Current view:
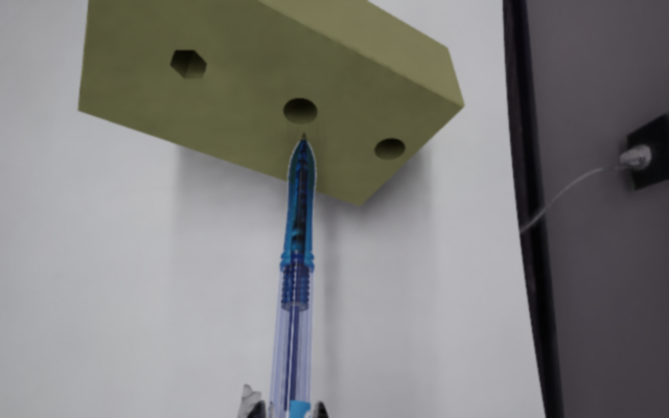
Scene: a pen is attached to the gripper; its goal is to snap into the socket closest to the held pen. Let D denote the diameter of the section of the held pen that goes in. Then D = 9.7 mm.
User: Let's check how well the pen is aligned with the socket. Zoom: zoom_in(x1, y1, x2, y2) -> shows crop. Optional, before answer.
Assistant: zoom_in(220, 60, 360, 200)
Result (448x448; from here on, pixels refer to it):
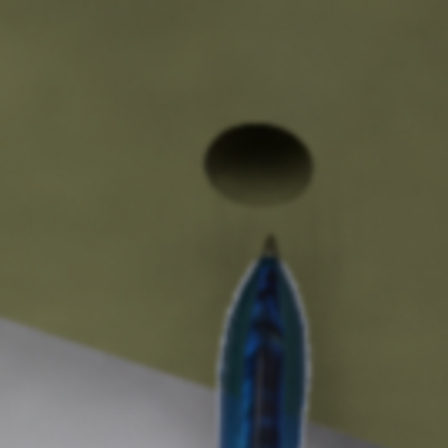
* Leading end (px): (271, 234)
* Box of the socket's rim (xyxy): [204, 123, 313, 207]
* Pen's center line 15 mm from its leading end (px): (265, 332)
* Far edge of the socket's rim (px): (257, 207)
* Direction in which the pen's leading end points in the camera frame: [0.00, -0.82, 0.57]
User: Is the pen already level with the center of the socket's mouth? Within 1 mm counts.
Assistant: No
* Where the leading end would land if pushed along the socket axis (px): (273, 191)
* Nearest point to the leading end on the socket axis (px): (256, 210)
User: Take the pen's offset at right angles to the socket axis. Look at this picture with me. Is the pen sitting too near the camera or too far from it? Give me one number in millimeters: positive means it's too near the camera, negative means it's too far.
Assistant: -3.7 mm
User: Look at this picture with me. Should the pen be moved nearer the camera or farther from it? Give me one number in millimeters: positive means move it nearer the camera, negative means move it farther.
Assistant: +3.7 mm
